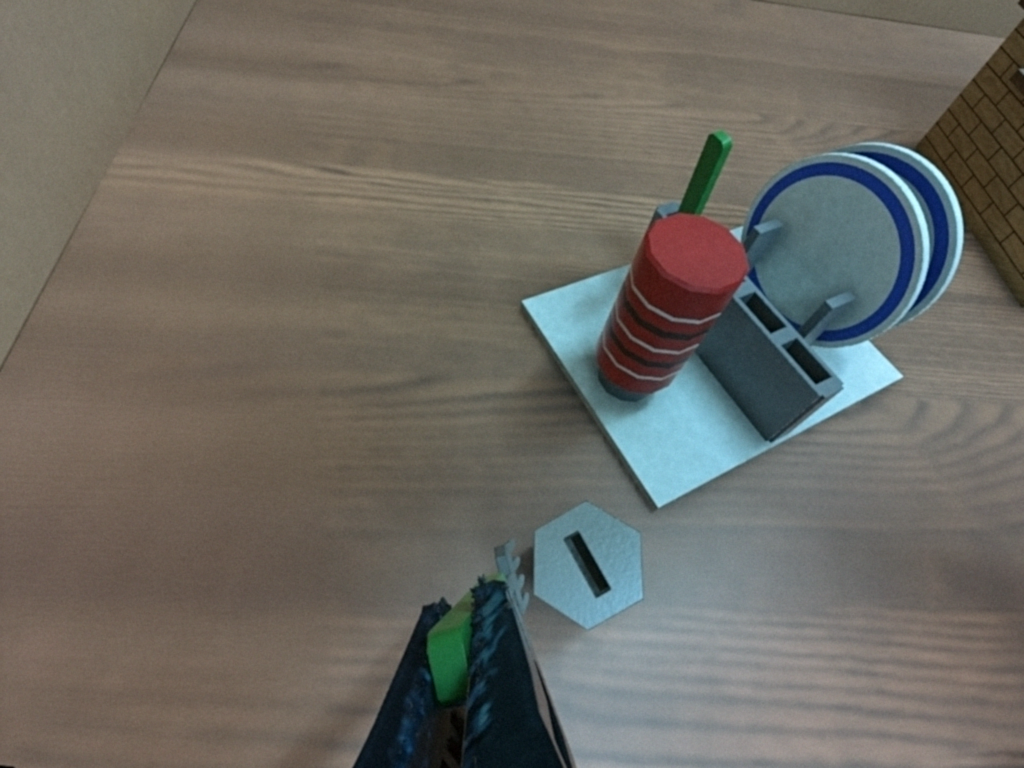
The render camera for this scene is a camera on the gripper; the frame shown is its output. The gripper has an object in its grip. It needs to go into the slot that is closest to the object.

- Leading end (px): (517,568)
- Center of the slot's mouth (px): (586,563)
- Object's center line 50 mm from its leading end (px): (499,594)
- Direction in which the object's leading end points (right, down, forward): [0.10, 0.18, 0.98]
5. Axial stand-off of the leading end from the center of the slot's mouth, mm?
Unclear from nearly end-on: probably 9 to 34 mm. A side view would settle it.
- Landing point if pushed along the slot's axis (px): (531,563)
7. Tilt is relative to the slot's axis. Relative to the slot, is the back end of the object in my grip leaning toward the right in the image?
Yes
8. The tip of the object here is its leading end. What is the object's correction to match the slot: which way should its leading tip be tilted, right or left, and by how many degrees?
Right, 6 degrees
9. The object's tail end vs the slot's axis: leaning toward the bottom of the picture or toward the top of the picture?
Down
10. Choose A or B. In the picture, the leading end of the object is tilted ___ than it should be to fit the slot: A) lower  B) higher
B
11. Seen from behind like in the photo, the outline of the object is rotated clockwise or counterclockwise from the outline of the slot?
clockwise
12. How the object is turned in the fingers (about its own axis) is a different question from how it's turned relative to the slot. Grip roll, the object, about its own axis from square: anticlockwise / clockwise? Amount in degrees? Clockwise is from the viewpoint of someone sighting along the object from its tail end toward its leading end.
Clockwise, 1°
